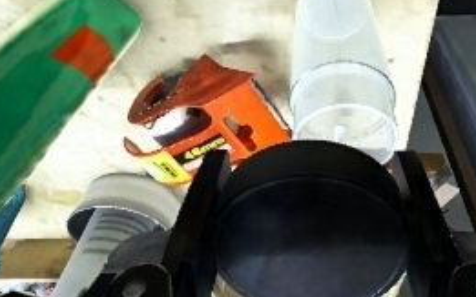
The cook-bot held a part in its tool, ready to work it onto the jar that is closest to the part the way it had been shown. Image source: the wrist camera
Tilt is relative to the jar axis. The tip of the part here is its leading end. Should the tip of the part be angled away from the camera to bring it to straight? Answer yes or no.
no
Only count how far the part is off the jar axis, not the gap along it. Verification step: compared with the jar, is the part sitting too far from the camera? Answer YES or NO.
NO
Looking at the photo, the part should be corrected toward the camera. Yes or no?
No
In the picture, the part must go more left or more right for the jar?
More right
